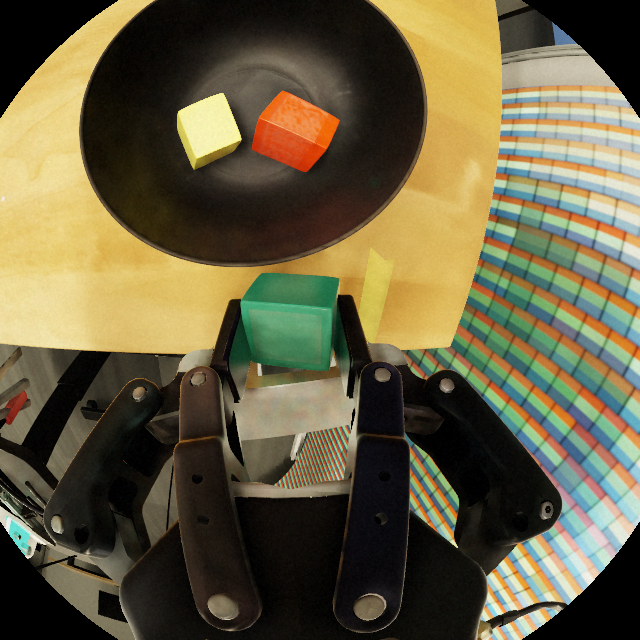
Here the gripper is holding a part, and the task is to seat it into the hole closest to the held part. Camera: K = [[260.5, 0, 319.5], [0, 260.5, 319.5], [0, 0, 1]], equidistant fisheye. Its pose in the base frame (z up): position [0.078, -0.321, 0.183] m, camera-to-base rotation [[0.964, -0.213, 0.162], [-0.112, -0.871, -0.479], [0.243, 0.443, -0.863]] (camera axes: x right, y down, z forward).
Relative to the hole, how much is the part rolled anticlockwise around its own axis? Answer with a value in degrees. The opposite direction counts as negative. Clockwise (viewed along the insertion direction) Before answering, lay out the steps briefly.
Across its leading end, its midline runs from (258, 347) to (334, 355)
Matched to the hole, that would run from (257, 355) to (333, 346)
So it's rolled about 19° clockwise
Answer: -19
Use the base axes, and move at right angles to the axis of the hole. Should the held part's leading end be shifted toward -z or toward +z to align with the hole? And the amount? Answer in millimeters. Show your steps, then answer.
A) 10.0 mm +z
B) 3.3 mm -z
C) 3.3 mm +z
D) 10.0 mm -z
Move to the right ≈ -0.1 mm, along [0.98, -0.13, 0.14]
Move away from the viewer ≈ 3.3 mm, along [0.14, -0.02, -0.99]
z: -0.1 × 0.14 + 3.3 × -0.99 = -3.3 mm
Answer: B
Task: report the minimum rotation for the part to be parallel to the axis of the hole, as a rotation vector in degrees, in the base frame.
[-10, 1, -1]
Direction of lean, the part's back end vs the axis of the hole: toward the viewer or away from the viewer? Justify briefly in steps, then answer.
If it were straight, the part would be seen about 56° from end-on
It's seen about 46° from end-on
Its back end leans 56 - 46 = 10° toward the viewer, so its leading end points away from the viewer
Answer: Toward
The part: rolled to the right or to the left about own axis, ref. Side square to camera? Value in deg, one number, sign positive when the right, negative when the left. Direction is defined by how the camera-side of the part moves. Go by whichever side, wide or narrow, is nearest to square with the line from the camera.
-11
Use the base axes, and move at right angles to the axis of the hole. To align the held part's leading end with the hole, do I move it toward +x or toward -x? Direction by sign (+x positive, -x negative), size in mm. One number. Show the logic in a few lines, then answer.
Move to the right ≈ -0.1 mm, along [0.98, -0.13, 0.14]
Move away from the viewer ≈ 3.3 mm, along [0.14, -0.02, -0.99]
x: -0.1 × 0.98 + 3.3 × 0.14 = 0.4 mm
Answer: 0.4
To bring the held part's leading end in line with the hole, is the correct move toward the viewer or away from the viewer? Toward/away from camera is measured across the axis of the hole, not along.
Away
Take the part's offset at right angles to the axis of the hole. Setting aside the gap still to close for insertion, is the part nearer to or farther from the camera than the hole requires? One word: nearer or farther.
nearer
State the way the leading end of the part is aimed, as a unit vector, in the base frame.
[-0.11, -0.98, -0.17]
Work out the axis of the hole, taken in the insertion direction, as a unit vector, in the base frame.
[-0.13, -0.99, 0.00]
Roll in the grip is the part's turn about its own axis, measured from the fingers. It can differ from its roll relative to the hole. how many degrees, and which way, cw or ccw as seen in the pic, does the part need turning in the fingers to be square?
10° ccw
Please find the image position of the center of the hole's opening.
(295, 355)
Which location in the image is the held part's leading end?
(295, 351)
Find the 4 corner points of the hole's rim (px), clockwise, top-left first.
(256, 345), (326, 337), (340, 365), (258, 375)
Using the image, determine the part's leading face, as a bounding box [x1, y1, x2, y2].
[251, 331, 335, 374]
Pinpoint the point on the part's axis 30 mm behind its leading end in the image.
(294, 294)
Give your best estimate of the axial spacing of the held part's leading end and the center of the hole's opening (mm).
4.4 mm
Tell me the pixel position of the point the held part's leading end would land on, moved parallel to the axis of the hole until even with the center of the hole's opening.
(296, 359)
